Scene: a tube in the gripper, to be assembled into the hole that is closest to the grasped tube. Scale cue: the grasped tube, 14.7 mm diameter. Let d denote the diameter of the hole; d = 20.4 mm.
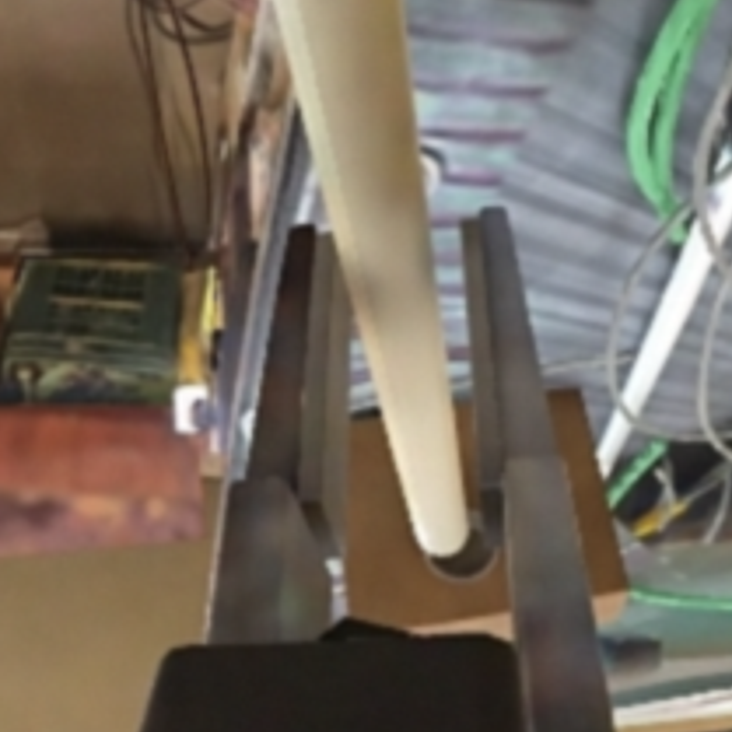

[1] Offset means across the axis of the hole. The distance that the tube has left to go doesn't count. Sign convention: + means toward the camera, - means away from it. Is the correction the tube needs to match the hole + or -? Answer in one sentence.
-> The correction is +.

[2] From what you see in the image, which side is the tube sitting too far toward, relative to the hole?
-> The left
